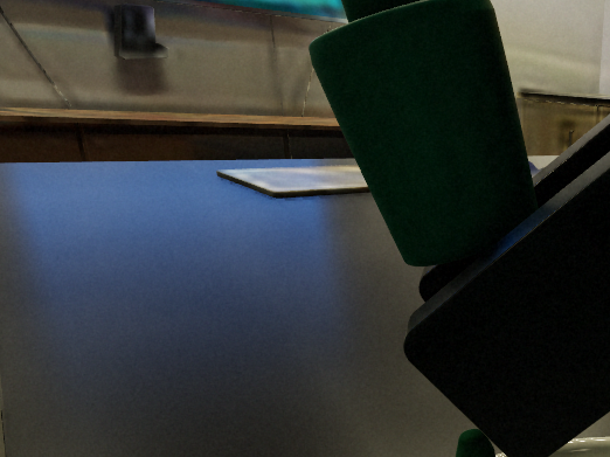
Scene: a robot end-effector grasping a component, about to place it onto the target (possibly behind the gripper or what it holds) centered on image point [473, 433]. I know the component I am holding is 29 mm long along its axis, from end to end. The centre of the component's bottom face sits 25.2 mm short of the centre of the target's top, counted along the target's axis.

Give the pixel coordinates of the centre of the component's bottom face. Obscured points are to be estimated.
(474,239)

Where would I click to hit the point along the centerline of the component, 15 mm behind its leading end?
(425,106)

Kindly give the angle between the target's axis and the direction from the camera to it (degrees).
60

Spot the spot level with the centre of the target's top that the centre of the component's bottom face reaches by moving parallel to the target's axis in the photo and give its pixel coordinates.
(475,426)

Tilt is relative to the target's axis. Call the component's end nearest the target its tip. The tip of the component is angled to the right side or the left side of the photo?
It is angled to the right side.

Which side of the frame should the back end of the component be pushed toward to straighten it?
Right

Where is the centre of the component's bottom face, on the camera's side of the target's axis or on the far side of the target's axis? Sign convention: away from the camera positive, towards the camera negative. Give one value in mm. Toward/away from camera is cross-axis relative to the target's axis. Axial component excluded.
2

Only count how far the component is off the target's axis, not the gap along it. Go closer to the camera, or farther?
Closer.

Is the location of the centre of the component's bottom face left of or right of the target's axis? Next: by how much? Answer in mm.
0 mm
